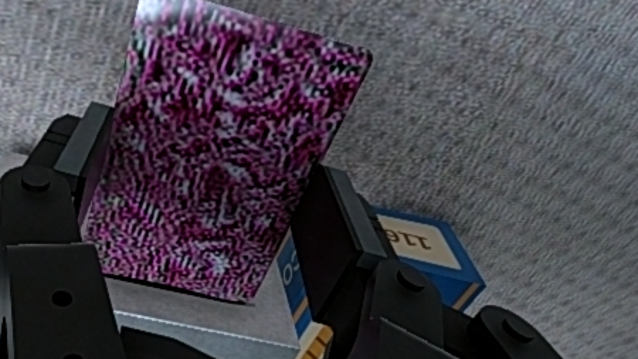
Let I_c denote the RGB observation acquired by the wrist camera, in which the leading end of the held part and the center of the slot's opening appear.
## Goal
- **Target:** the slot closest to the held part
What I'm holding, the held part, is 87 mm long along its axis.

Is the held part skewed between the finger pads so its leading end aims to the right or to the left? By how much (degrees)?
0°

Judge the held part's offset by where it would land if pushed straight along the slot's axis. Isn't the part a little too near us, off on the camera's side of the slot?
Yes

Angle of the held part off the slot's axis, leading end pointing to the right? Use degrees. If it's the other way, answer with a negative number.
1

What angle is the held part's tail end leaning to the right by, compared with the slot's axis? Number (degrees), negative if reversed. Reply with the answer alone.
-1
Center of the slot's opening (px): [164, 286]
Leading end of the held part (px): [166, 285]
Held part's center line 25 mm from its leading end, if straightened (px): [189, 225]
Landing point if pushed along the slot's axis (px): [159, 302]
